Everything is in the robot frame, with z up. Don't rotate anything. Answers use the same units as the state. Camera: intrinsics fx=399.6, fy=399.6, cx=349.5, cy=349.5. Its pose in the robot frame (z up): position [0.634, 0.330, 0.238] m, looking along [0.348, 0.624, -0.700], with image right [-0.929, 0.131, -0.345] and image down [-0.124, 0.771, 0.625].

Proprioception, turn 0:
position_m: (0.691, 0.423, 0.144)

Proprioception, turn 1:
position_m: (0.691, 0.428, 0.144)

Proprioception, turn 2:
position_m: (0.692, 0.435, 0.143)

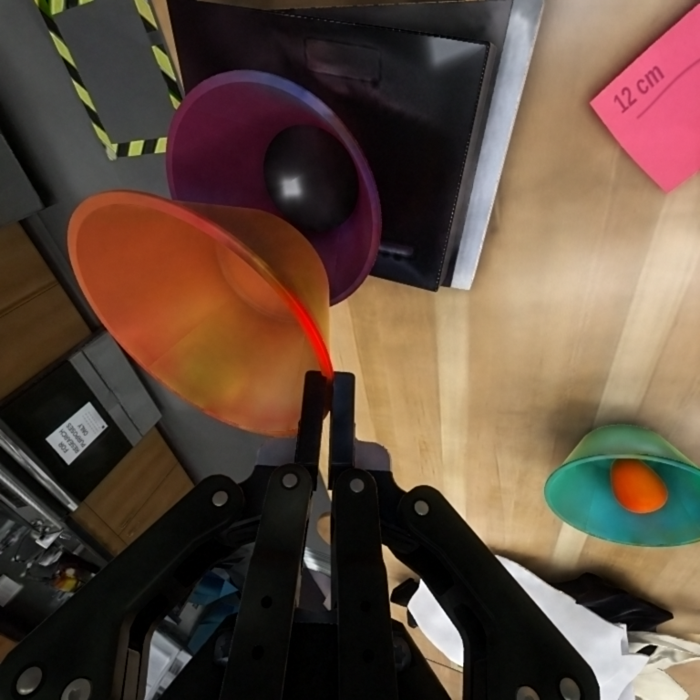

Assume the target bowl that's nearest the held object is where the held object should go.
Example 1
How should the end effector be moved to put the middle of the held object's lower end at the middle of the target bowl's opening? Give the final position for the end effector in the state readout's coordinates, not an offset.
(0.702, 0.416, 0.120)
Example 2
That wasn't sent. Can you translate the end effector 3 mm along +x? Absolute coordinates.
(0.695, 0.435, 0.143)
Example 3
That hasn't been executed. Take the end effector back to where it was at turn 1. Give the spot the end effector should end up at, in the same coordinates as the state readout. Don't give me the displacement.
(0.691, 0.428, 0.144)
